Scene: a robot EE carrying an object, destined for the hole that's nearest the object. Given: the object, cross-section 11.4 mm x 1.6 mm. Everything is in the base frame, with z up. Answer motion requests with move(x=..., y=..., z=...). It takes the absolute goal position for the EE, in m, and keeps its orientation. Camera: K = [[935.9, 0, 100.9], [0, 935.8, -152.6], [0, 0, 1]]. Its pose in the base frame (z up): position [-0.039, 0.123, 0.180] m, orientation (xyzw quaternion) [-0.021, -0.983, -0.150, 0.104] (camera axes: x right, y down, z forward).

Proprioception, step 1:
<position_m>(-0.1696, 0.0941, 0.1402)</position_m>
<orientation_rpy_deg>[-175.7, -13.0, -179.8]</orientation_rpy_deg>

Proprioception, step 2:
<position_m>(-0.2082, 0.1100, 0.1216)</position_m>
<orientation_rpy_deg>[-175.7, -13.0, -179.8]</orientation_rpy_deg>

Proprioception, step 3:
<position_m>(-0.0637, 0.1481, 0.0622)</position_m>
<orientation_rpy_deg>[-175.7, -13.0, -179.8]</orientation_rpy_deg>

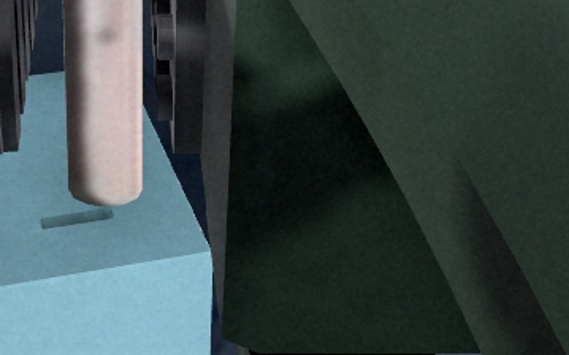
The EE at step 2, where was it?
(-0.2082, 0.1100, 0.1216)
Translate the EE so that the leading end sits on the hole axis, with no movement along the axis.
move(x=-0.0616, y=0.1481, z=0.0485)
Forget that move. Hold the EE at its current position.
move(x=-0.0637, y=0.1481, z=0.0622)
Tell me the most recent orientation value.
[-175.7, -13.0, -179.8]
